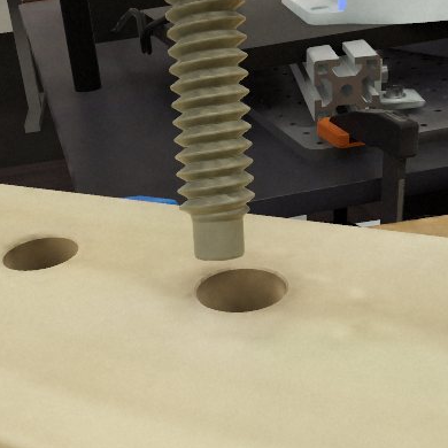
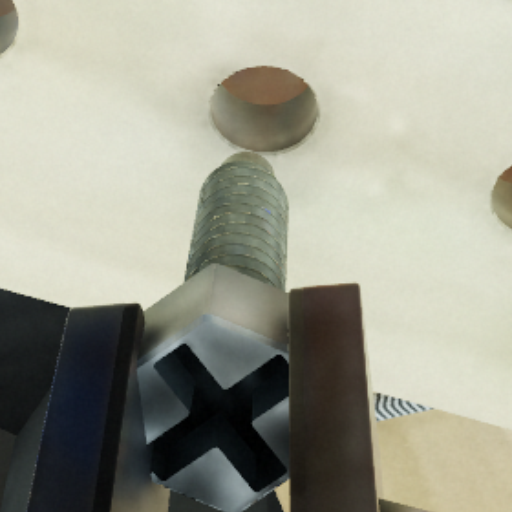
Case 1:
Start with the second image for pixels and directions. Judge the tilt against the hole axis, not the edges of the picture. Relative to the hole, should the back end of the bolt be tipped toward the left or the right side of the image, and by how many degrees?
Toward the right side, 2 degrees

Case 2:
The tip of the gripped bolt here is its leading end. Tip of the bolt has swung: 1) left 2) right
2

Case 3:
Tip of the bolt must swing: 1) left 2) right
1

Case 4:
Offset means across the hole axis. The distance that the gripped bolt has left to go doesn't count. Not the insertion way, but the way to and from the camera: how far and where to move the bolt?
4.4 mm closer to the camera

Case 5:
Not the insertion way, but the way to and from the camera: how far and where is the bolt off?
4.4 mm too far from the camera

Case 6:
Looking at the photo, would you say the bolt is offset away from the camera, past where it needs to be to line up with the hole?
Yes

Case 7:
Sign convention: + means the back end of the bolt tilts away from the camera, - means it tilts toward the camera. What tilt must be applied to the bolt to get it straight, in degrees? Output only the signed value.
+17

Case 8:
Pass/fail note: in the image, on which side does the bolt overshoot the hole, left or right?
Left

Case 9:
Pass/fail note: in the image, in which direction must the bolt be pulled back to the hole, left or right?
Right
